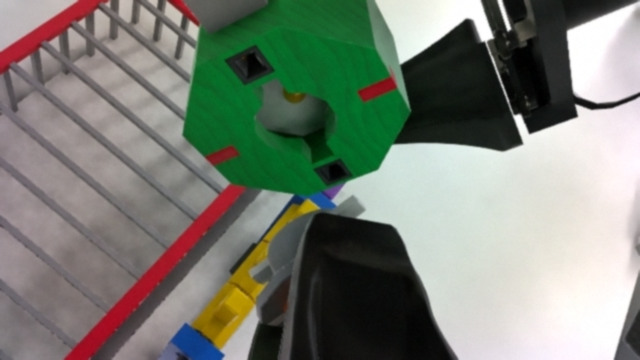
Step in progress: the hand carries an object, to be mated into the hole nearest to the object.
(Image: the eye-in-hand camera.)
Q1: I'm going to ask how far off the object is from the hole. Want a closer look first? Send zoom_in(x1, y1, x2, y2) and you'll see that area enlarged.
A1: zoom_in(130, 0, 450, 320)
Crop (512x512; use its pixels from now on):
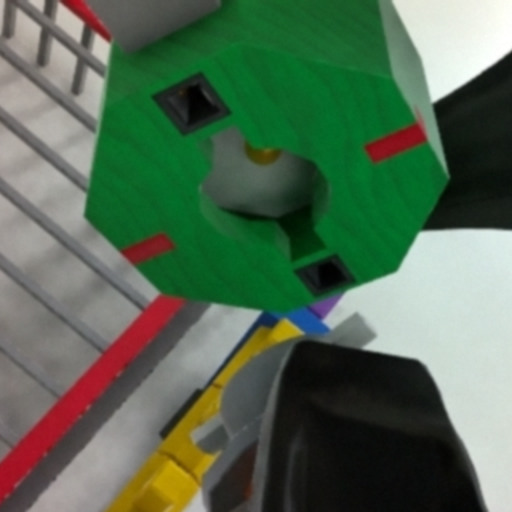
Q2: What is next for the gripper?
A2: Swing the object's tail end 24.9 degrees left and 8.7 degrees to the near side, pivoting on its leading end. Shift the object 0.8 mm left and 2.2 mm to the near side. Then guide it straight in.
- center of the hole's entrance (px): (265, 198)
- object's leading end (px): (277, 372)
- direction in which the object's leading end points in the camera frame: [-0.47, -0.75, 0.47]
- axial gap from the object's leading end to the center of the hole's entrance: 39.8 mm
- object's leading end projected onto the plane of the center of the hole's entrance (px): (269, 206)
